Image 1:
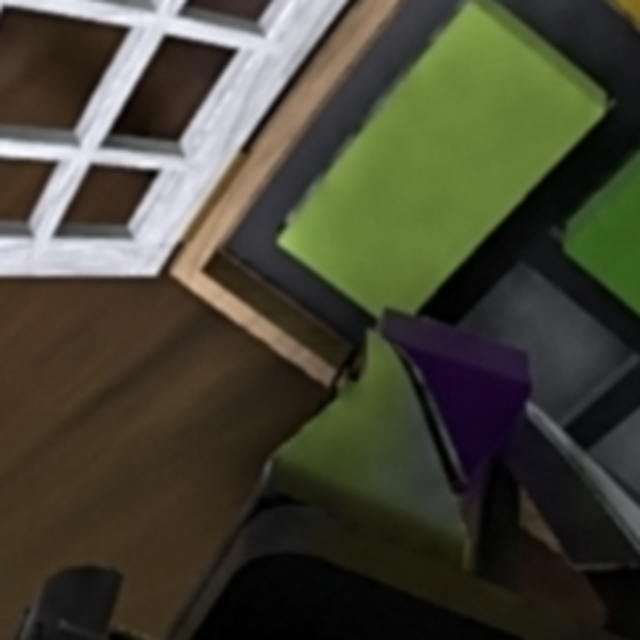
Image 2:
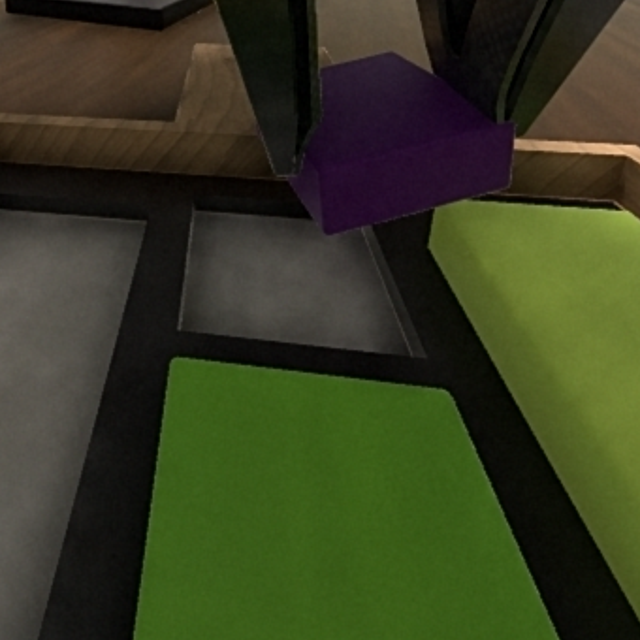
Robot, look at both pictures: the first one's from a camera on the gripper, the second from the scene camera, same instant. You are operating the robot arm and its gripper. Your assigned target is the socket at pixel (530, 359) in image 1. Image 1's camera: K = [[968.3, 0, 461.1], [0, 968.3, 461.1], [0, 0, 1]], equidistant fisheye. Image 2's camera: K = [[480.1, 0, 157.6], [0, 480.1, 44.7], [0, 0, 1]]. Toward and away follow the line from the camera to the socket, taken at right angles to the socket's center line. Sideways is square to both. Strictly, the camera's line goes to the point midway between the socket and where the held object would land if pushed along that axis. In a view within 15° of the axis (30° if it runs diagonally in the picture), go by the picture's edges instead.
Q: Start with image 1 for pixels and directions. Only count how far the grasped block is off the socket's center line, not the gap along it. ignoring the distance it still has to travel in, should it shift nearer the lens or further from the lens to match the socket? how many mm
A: nearer the lens, 3.6 mm
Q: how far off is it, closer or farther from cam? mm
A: farther, 3.6 mm
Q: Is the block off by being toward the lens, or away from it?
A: Away from the lens, 3.6 mm.
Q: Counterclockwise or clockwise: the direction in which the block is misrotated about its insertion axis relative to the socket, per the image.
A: counterclockwise
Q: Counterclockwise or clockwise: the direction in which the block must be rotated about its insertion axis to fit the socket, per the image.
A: clockwise
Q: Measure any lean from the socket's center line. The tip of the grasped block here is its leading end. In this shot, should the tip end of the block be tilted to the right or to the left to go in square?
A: It should be tilted to the right.
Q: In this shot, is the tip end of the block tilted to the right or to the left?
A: It's tilted to the left.
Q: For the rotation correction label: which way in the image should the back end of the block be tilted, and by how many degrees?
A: Left, 10.5°
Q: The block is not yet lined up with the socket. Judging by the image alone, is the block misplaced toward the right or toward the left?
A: Toward the left
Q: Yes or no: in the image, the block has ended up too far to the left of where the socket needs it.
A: Yes
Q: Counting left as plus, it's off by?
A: 16.5 mm
